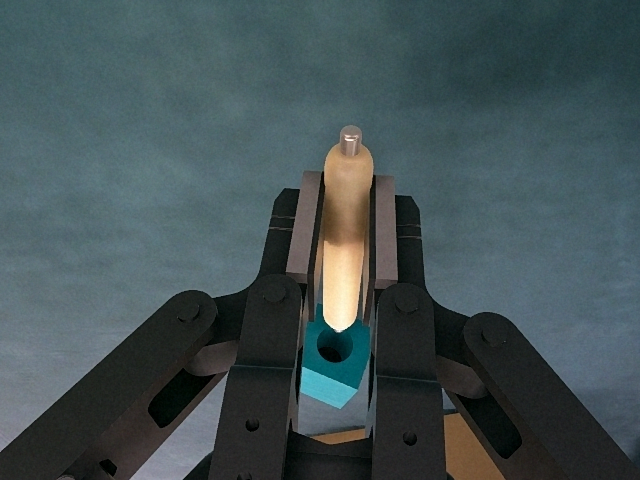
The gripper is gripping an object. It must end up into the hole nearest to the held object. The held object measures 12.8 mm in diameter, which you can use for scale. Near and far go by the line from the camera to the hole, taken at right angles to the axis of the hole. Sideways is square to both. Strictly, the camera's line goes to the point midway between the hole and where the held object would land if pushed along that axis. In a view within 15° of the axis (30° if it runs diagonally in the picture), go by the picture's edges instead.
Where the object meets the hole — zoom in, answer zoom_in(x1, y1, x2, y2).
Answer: zoom_in(280, 250, 420, 390)
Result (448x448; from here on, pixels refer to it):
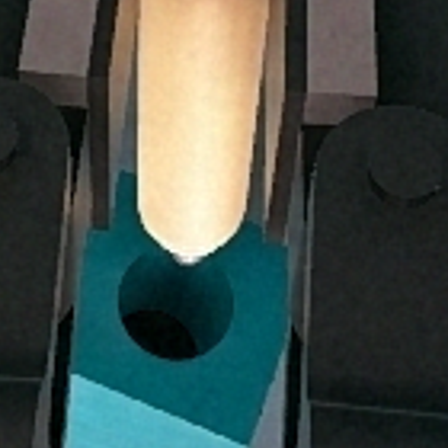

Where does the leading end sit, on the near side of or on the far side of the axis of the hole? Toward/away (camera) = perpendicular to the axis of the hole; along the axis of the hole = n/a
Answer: Far side

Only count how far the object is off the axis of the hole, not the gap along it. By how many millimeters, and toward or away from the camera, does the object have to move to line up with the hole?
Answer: 5.6 mm toward the camera.

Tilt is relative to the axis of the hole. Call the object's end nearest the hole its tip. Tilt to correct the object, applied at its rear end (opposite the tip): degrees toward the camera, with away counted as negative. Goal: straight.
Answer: 10°

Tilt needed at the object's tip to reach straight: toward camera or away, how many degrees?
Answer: Away, 10°

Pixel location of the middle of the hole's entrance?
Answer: [175, 301]

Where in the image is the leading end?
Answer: [188, 253]

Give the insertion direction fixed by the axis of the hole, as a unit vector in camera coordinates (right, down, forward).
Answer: [-0.09, 0.43, 0.90]

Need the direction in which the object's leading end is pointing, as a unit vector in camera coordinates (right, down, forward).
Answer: [0.00, 0.63, 0.78]

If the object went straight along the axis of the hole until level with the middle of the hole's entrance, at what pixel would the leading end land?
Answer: [186, 257]

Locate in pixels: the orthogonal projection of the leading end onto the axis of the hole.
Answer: [177, 298]

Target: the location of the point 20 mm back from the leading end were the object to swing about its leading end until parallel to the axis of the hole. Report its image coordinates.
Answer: [209, 205]

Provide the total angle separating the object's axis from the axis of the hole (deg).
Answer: 14 degrees
